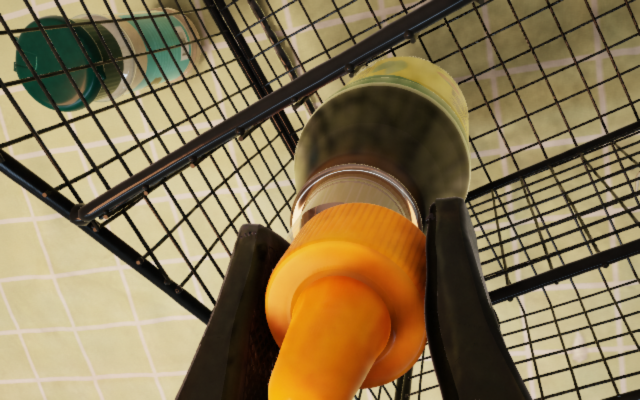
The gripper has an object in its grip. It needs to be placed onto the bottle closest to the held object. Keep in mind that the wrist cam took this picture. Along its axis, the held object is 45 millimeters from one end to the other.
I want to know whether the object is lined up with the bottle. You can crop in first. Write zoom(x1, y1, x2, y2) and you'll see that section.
zoom(230, 90, 540, 400)
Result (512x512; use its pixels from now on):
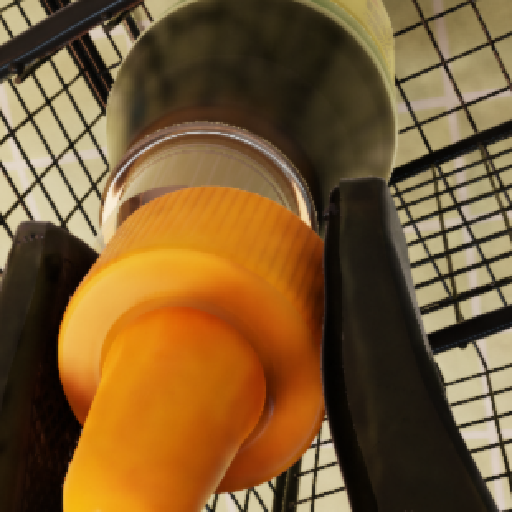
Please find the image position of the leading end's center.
x=220, y=305
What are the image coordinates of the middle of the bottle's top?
x=202, y=237
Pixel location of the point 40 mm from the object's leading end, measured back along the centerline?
x=127, y=502
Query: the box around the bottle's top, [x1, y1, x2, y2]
[115, 150, 293, 318]
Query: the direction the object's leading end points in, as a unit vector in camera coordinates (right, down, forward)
[0.27, -0.31, 0.91]
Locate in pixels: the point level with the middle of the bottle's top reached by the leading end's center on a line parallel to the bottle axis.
x=241, y=243
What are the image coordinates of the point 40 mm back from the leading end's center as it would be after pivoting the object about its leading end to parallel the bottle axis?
x=151, y=510
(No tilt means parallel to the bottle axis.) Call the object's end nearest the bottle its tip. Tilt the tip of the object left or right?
Left
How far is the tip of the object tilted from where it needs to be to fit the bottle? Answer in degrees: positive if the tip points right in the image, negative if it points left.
+3°
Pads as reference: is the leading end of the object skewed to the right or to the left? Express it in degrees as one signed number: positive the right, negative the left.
0
